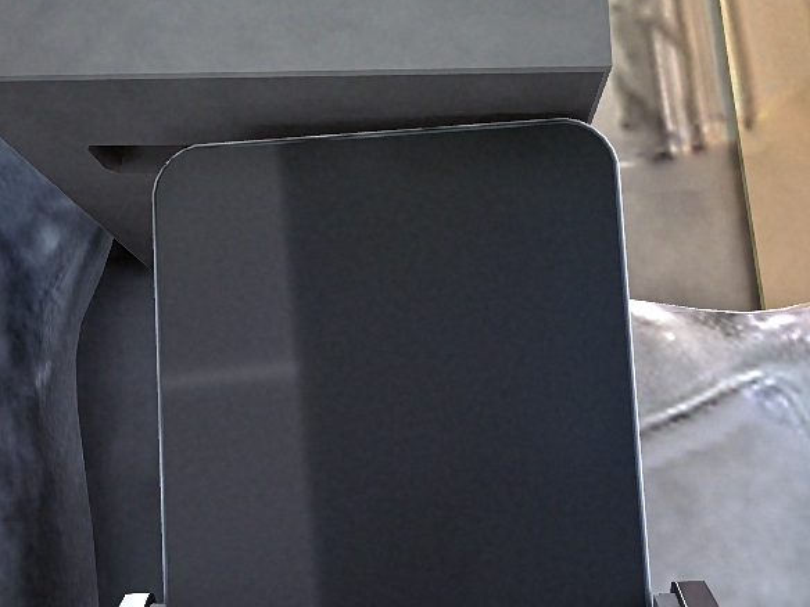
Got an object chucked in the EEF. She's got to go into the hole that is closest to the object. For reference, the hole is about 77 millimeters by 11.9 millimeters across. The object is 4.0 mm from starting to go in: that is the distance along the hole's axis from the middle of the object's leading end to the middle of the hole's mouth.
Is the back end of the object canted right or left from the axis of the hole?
Right

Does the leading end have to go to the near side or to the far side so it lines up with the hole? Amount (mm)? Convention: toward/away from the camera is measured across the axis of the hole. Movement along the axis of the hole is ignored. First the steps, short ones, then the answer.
Leading end at [378, 136], hole at [293, 159]
Gap along the axis ≈ 4.0 mm
Pushed straight in, it lands at [379, 114]
Its miss has a component of 50.5 px to the near side
Scale that way ≈ 2.71 px/mm
Offset = 50.5 / 2.71 = 18.6 mm
=> Far side, 18.6 mm

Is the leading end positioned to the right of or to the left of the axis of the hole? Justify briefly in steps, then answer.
Leading end at [378, 136], hole at [293, 159]
Gap along the axis ≈ 4.0 mm
Pushed straight in, it lands at [379, 114]
Its miss has a component of 82.2 px right
Scale that way ≈ 5.68 px/mm
Offset = 82.2 / 5.68 = 14.5 mm
=> Right

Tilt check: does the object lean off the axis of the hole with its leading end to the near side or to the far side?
Near side

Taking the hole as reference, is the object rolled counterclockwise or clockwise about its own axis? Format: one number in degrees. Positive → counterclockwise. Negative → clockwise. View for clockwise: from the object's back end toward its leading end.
0
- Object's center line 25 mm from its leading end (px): [386, 288]
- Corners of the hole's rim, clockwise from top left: [83, 145], [504, 142], [499, 172], [110, 173]
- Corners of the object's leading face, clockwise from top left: [171, 144], [591, 113], [580, 128], [188, 156]
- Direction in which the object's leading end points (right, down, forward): [-0.05, -1.00, 0.07]
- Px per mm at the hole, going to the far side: 2.4
